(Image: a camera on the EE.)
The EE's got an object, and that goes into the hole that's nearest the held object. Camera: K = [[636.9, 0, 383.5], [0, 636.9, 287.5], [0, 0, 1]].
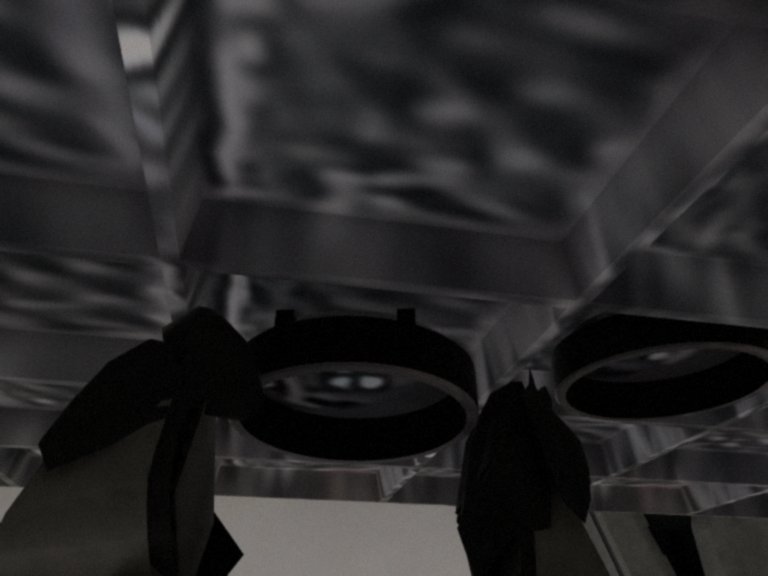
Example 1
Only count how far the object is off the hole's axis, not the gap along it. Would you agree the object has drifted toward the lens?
Yes
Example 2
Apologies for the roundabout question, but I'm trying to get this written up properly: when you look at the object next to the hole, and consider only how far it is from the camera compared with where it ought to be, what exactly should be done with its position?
Move it farther from the camera
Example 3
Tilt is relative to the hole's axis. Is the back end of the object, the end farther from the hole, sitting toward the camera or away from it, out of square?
Toward the camera
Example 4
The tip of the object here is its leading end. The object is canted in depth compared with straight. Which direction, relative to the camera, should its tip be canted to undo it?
Toward the camera
